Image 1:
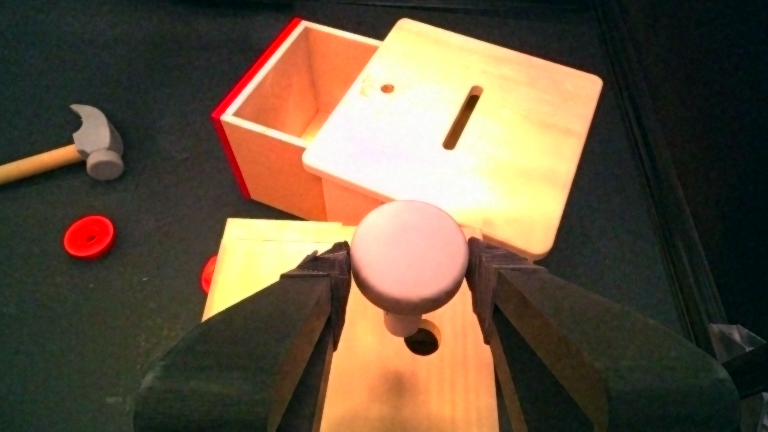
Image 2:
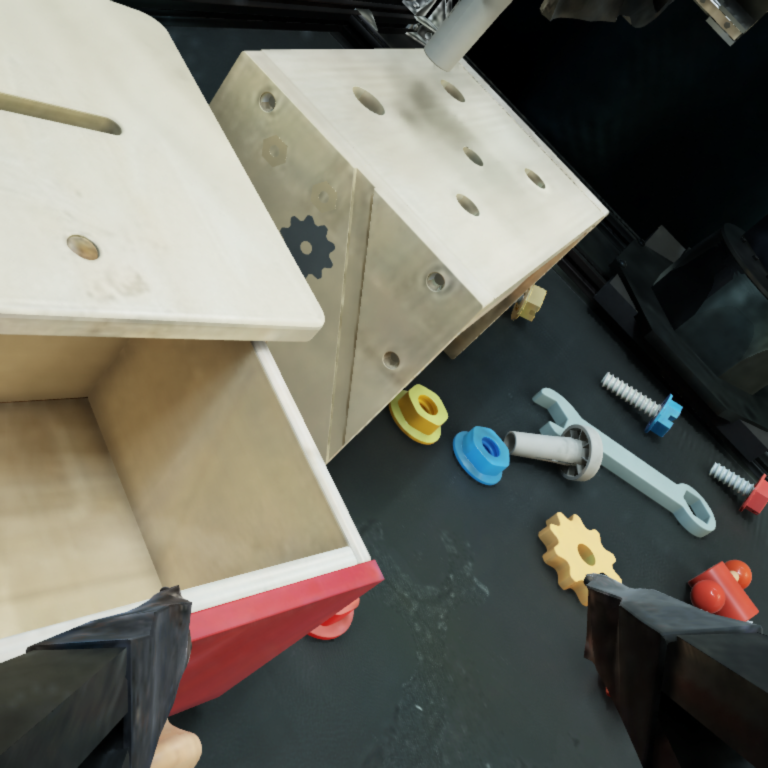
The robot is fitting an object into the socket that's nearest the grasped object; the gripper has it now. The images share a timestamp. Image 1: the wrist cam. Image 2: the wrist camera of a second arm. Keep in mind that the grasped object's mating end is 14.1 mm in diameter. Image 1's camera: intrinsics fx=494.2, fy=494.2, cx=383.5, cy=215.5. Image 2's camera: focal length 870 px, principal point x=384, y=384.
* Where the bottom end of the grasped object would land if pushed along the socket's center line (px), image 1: x=398, y=345
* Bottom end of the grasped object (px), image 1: x=402, y=320
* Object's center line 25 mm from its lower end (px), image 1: x=405, y=291
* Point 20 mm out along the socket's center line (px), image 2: x=398, y=61
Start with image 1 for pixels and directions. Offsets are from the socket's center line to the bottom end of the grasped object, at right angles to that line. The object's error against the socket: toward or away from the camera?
Toward
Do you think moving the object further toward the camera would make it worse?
Yes
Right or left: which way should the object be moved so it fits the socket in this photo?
right
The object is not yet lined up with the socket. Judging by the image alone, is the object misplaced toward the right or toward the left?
Toward the left
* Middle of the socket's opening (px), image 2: x=368, y=100
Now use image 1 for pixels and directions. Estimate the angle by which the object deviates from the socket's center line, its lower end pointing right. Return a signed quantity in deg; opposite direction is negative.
1
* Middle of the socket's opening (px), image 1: x=422, y=336
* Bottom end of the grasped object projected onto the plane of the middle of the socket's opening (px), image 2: x=390, y=118
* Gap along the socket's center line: 30 mm
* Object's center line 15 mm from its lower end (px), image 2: x=461, y=29
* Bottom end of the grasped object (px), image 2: x=436, y=59
